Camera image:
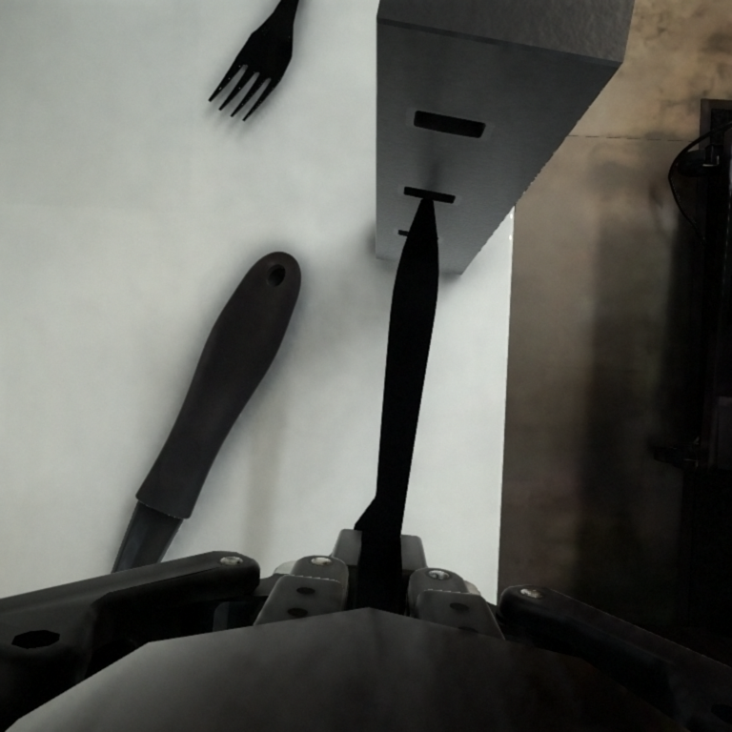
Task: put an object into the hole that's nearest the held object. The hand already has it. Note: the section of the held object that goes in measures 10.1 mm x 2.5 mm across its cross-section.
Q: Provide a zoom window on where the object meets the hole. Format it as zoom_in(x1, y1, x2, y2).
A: zoom_in(330, 150, 510, 330)
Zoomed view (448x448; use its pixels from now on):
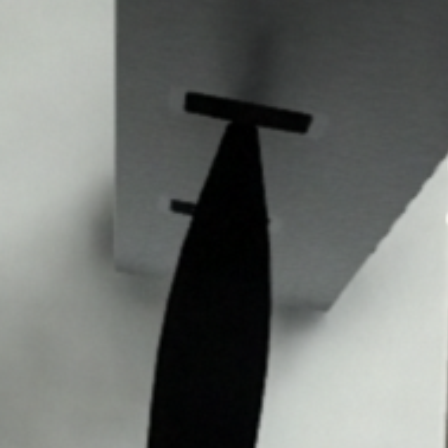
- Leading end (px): (242, 125)
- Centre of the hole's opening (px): (247, 113)
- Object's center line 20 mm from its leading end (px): (222, 290)
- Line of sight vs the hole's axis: 71 deg
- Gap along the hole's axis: 1.4 mm
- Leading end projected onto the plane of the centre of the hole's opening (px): (244, 114)
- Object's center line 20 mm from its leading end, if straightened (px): (209, 288)
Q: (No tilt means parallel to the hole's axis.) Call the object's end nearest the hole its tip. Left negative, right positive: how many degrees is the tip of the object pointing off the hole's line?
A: -4°
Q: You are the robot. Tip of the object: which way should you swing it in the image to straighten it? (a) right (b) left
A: a
